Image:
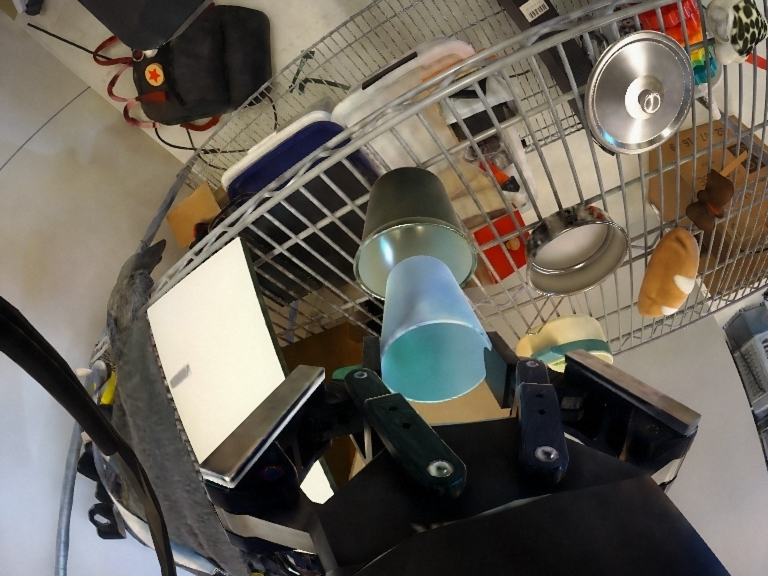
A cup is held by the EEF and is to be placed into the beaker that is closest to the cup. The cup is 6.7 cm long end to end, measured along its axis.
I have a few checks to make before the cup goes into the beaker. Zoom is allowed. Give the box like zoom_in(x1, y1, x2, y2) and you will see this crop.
zoom_in(290, 170, 560, 440)
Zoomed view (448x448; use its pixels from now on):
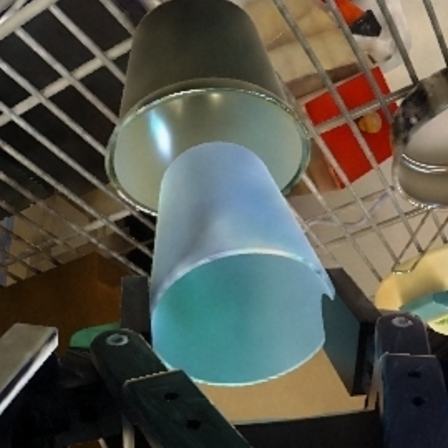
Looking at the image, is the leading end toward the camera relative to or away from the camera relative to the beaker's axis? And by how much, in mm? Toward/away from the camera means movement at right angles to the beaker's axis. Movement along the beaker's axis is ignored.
5 mm away
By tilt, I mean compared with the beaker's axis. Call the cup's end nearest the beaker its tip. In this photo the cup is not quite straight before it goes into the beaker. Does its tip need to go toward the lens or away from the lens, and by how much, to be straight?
Toward the lens, 19.6°
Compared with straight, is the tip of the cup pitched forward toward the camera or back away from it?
The tip is pitched back away from the camera.
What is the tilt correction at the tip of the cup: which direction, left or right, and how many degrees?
Right, 3.5°
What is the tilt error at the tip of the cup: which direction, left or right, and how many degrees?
Left, 3.5°
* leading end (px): [215, 189]
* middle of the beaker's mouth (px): [208, 164]
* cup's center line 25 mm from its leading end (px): [224, 230]
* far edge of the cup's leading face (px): [221, 233]
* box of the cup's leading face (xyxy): [160, 140, 269, 233]
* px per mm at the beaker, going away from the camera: 1.8
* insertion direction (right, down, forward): [-0.02, -0.80, 0.60]
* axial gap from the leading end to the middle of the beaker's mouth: 8 mm
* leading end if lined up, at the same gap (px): [210, 181]
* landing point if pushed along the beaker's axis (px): [213, 172]
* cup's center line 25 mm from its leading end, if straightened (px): [221, 248]
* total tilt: 19.9°
